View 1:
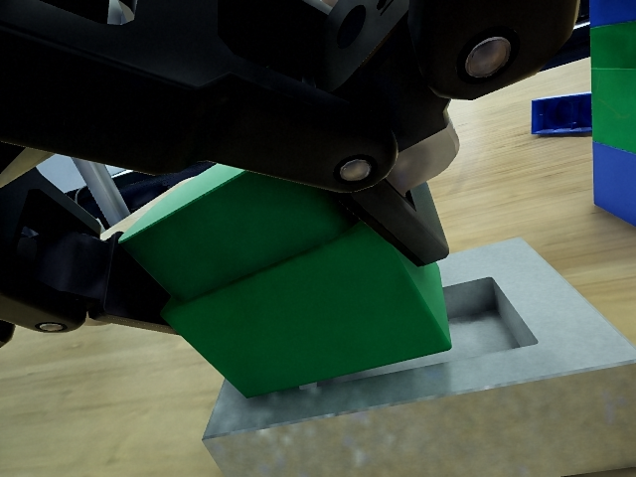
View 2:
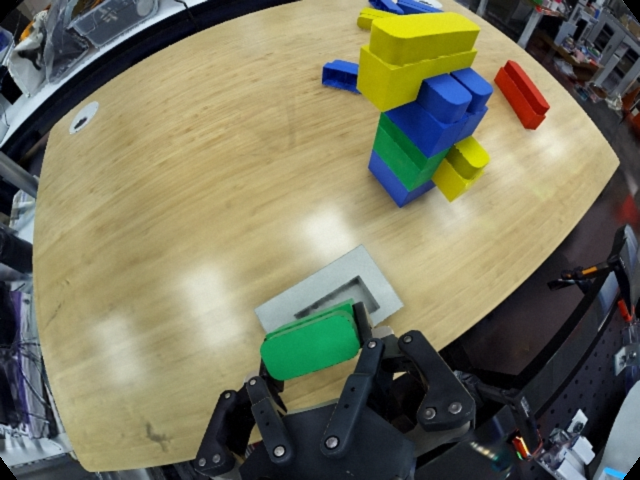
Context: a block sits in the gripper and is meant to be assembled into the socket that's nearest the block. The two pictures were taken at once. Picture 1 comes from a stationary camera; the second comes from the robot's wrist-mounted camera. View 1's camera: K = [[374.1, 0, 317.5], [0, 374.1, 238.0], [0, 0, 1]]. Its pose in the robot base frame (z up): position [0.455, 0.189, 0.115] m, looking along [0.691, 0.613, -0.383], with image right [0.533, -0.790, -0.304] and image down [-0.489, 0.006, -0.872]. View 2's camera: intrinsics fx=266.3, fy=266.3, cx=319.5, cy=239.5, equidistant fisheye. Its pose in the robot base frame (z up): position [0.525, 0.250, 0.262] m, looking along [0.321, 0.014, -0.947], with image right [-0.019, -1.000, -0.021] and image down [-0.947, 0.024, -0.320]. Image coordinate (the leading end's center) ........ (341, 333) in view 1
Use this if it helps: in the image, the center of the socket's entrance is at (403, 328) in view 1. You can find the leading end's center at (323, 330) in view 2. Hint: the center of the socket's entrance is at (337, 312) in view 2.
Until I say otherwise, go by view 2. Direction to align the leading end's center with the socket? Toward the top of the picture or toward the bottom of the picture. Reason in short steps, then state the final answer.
Leading end at (323, 330), socket at (337, 312)
Gap along the axis ≈ 8.6 mm
Pushed straight in, it lands at (323, 330)
Its miss has a component of 17.8 px toward the bottom of the picture
Scale that way ≈ 1.19 px/mm
Offset = 17.8 / 1.19 = 15.0 mm
So: up
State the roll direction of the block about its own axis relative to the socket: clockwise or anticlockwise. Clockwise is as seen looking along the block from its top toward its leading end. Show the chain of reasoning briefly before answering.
Across its leading end, its midline runs from (315, 312) to (331, 347)
Matched to the socket, that would run from (313, 313) to (333, 346)
So it's rolled about 10° clockwise
So: clockwise
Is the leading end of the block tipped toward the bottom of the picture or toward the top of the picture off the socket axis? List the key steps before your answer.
Leading end at (323, 330)
50 mm back along its center line: (310, 346)
If it were straight, that would be at (322, 331)
The difference has a component of 15.7 px toward the bottom of the picture
At about 1.59 px/mm, that's 15.7 / 1.59 = 9.9 mm
Its top leans asin(9.9 / 50) = 11° that way, so its leading end points toward the top of the picture
So: up
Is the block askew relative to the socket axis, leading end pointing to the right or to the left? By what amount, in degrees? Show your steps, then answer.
Leading end at (323, 330)
50 mm back along its center line: (310, 346)
If it were straight, that would be at (322, 331)
The difference has a component of 12.6 px to the left
At about 1.63 px/mm, that's 12.6 / 1.63 = 7.7 mm
Its top leans asin(7.7 / 50) = 9° that way, so its leading end points to the right
So: right, 9°
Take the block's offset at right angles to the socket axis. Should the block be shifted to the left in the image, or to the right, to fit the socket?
It should be shifted to the right.
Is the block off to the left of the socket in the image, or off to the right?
It's off to the left.
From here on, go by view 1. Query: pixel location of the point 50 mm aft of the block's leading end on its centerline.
(239, 200)
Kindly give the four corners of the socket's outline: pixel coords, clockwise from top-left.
(308, 318), (491, 276), (540, 343), (298, 390)
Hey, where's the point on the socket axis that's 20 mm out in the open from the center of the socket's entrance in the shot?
(388, 275)
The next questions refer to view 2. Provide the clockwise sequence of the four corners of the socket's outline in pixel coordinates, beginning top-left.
(292, 315), (358, 274), (380, 307), (314, 349)
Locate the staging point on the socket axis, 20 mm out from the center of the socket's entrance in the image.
(338, 310)
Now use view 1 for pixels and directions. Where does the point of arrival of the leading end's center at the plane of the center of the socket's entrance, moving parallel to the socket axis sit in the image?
(349, 354)
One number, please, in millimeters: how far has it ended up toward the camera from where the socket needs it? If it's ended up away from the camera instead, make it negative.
+4.7 mm
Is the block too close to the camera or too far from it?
Too close
